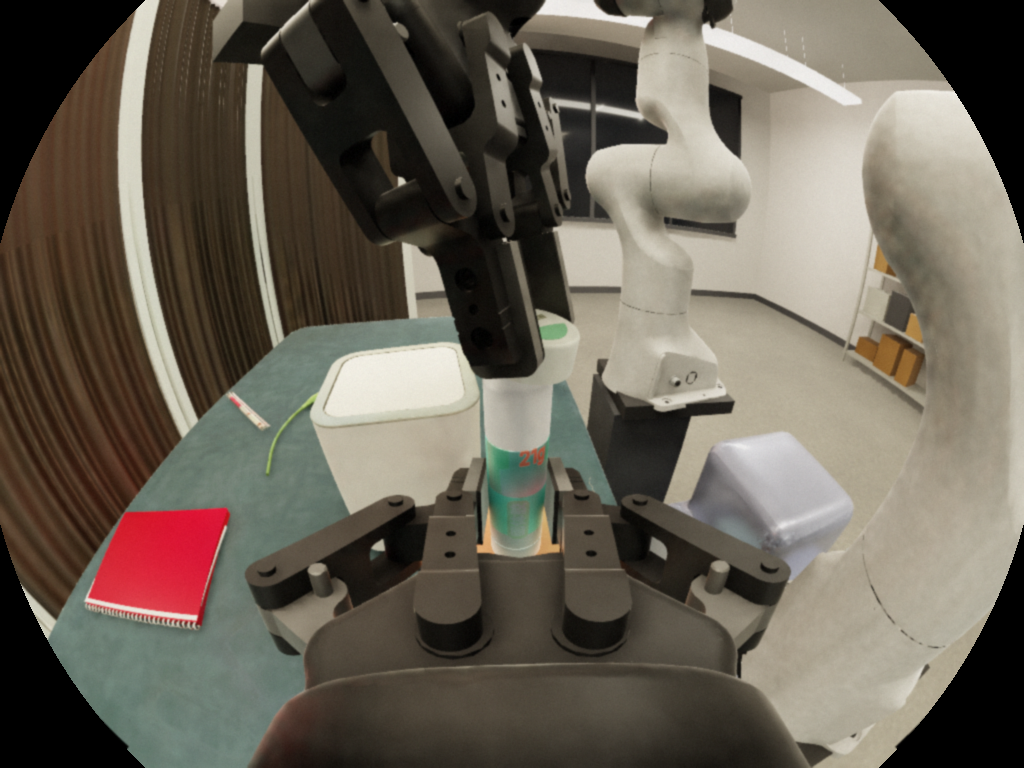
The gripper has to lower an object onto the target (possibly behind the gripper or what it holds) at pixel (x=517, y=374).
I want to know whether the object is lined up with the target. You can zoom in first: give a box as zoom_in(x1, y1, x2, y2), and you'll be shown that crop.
zoom_in(460, 300, 630, 470)
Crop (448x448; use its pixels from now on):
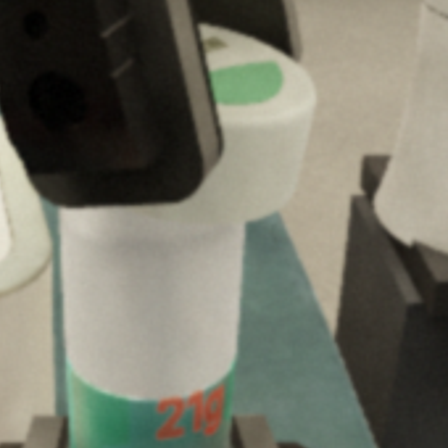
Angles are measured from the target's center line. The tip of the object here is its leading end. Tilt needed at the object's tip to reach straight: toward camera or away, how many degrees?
Toward, 4°
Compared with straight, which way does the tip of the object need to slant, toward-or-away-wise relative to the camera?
Toward the camera
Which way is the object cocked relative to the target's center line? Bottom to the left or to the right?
left
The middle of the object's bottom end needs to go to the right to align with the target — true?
no
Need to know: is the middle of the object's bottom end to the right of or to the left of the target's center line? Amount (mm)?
right, 3 mm
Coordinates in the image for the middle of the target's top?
[152, 197]
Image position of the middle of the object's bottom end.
[177, 159]
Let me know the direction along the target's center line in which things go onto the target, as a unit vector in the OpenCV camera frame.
[0.01, 0.88, 0.48]
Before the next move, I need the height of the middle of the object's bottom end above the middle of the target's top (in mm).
4 mm
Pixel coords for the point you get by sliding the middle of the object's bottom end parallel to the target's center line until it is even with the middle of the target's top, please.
[177, 188]
